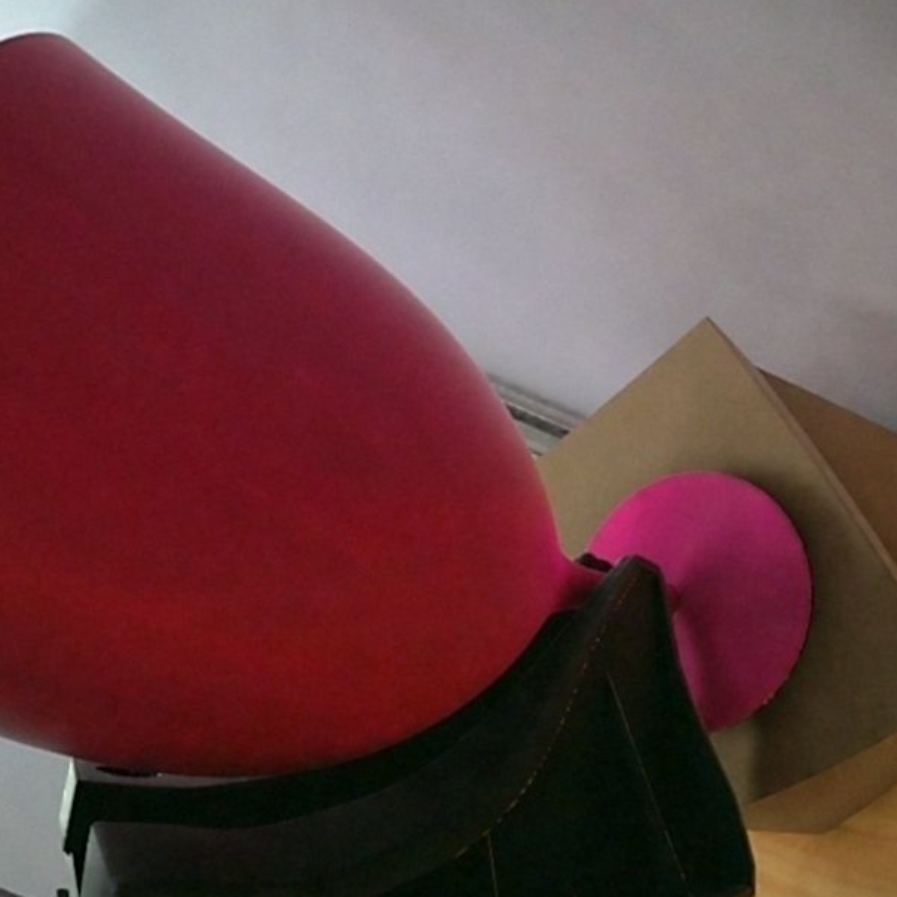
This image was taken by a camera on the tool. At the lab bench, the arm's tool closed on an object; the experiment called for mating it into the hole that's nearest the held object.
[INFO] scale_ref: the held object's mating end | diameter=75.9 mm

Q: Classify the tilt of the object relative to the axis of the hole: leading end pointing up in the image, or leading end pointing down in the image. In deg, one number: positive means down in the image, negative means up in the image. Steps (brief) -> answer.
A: Leading end at (680, 602)
50 mm back along its center line: (559, 583)
If it were straight, that would be at (564, 579)
The difference has a component of 5.2 px down in the image
At about 4.67 px/mm, that's 5.2 / 4.67 = 1.1 mm
Its tail end leans asin(1.1 / 50) = 1° that way, so its leading end points up in the image
=> -1
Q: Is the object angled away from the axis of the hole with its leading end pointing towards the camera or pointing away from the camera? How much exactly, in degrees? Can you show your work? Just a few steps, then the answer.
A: Leading end at (680, 602)
50 mm back along its center line: (559, 583)
If it were straight, that would be at (564, 579)
The difference has a component of 3.3 px away from the camera
At about 3.6 px/mm, that's 3.3 / 3.6 = 0.9 mm
Its tail end leans asin(0.9 / 50) = 1° that way, so its leading end points towards the camera
=> Towards, 1°
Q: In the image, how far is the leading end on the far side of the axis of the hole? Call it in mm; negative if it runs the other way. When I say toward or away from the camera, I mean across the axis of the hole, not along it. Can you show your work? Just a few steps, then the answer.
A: Leading end at (680, 602), hole at (682, 604)
Gap along the axis ≈ 10.4 mm
Pushed straight in, it lands at (697, 605)
Its miss has a component of 14.7 px towards the camera
Scale that way ≈ 2.95 px/mm
Offset = 14.7 / 2.95 = 5.0 mm
=> -5.0
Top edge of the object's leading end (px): (703, 473)
